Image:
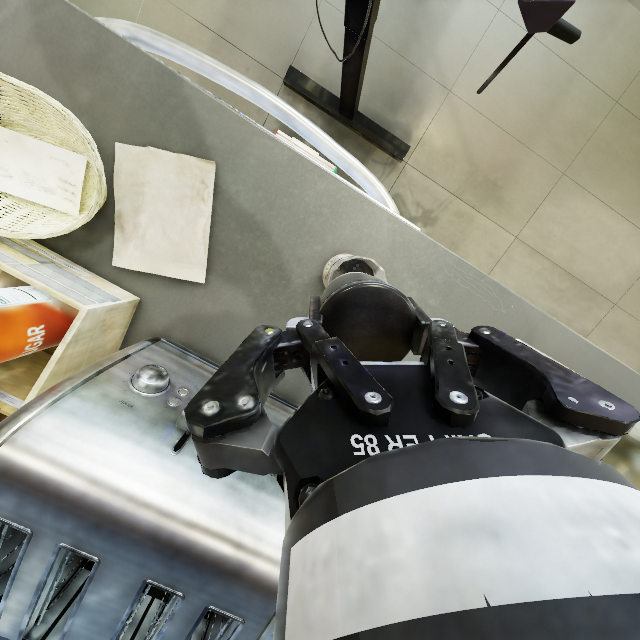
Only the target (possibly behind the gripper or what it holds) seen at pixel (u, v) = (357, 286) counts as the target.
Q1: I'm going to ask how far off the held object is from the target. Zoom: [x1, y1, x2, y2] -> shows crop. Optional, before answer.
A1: [290, 260, 420, 390]
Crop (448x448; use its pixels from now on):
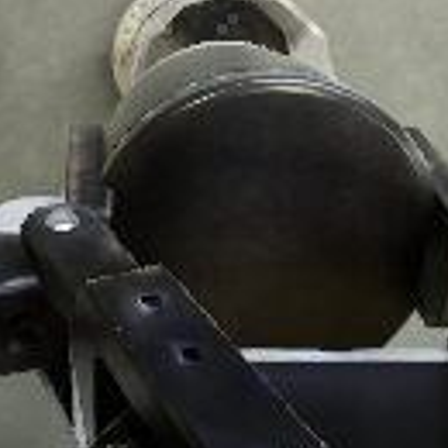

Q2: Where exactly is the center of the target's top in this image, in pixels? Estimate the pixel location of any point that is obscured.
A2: (234, 90)

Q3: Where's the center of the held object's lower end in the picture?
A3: (219, 154)

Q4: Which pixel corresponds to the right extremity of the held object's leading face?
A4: (332, 153)

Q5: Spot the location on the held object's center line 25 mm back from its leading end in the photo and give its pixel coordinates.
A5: (236, 195)

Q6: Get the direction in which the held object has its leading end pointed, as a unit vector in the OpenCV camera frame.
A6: [-0.01, -0.38, 0.93]

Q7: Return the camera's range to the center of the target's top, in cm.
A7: 21.3 cm

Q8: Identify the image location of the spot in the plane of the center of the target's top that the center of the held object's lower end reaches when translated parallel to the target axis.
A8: (209, 139)

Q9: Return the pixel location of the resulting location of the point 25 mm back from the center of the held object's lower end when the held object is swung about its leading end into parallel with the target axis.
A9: (232, 176)

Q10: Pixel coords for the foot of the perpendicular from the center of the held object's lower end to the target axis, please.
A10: (246, 100)

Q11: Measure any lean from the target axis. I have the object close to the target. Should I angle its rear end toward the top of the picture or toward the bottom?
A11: Top

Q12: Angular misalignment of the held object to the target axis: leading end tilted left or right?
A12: Left

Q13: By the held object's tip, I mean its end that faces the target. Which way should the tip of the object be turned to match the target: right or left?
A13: Right

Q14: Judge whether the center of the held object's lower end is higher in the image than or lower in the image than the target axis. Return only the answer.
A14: Lower

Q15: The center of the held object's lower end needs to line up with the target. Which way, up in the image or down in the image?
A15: Up
